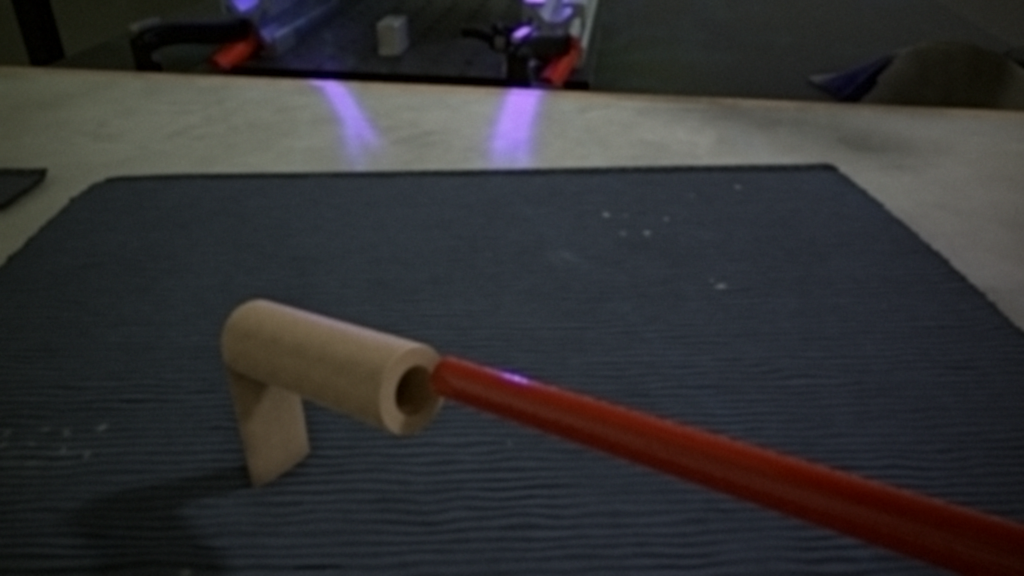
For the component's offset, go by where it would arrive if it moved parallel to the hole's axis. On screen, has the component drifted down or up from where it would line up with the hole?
Up
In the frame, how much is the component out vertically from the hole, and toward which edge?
3.9 mm, toward the top edge
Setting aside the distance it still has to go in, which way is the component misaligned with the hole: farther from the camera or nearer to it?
Farther
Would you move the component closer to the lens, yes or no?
Yes
